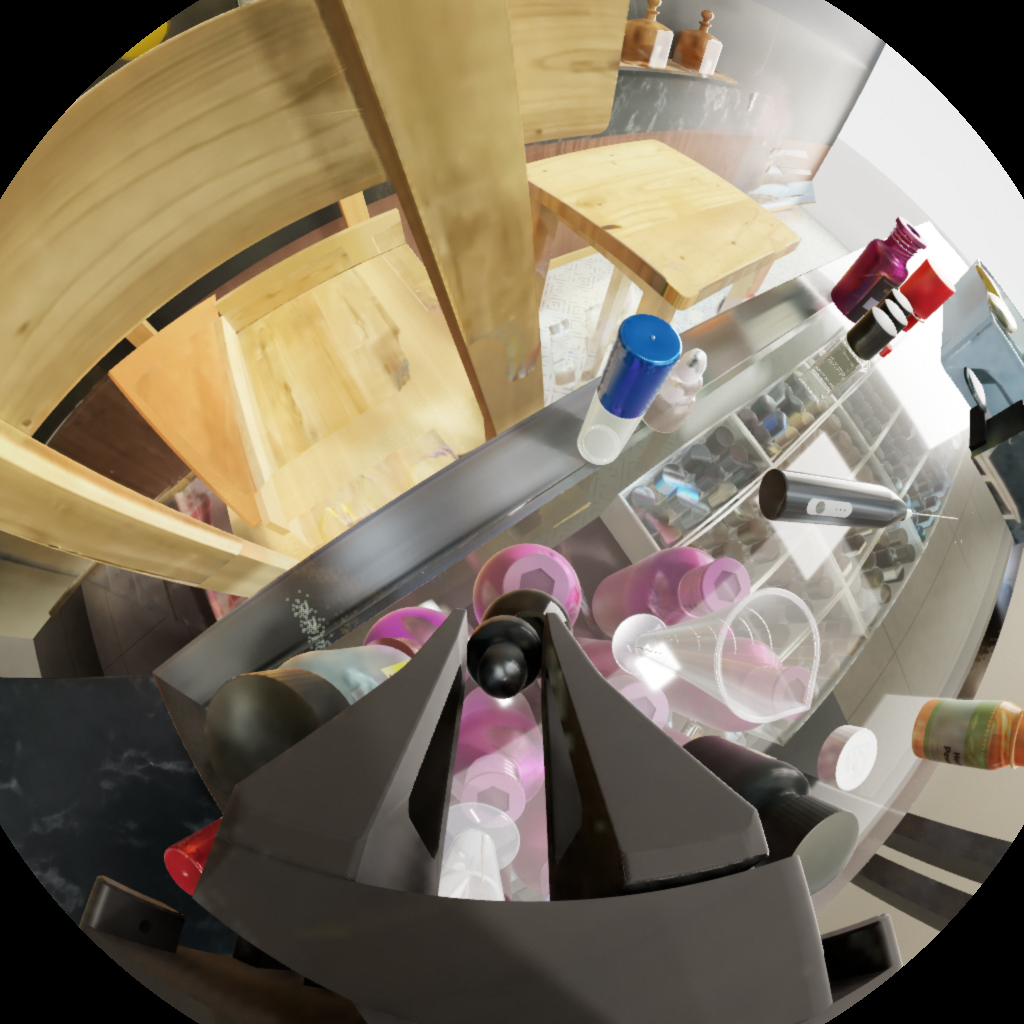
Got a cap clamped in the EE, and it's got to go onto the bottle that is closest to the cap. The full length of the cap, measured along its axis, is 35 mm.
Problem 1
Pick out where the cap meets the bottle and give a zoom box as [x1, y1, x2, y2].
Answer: [430, 570, 590, 730]
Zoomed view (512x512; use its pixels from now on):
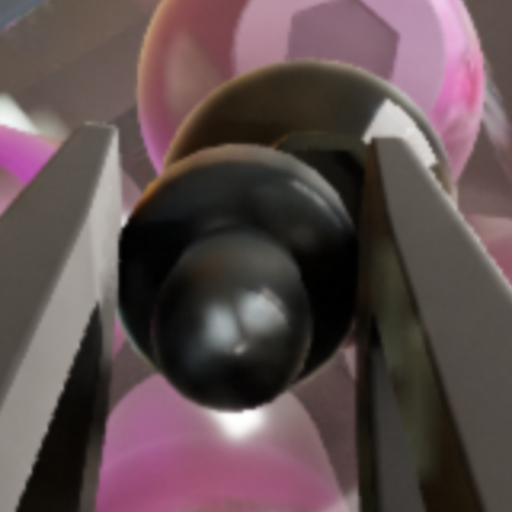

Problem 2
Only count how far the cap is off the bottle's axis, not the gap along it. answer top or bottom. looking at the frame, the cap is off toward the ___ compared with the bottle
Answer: bottom

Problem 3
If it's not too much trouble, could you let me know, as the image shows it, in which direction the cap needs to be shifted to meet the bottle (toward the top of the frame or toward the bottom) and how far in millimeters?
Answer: Toward the top of the frame, 3.9 mm

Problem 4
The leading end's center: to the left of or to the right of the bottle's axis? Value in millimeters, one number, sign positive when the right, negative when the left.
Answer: -8.0

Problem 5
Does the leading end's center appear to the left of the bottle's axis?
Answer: yes

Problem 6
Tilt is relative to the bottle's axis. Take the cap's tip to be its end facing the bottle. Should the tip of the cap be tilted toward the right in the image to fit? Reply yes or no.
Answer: no

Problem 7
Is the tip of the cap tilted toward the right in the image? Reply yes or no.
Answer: yes

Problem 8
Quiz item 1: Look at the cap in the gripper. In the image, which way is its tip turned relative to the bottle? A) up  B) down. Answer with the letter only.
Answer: A

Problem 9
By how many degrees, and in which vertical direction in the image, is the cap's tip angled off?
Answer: 8° up
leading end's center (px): (240, 256)
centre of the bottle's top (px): (321, 214)
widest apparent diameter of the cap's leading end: 232 px
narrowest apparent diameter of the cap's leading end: 222 px
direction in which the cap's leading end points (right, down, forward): [0.01, 0.13, 0.99]

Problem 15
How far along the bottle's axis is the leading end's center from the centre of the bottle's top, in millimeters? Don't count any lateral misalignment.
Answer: Can't tell exactly when looking along the axis: probably 0 to 10 mm. A look from the side would help.
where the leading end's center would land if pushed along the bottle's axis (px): (240, 253)
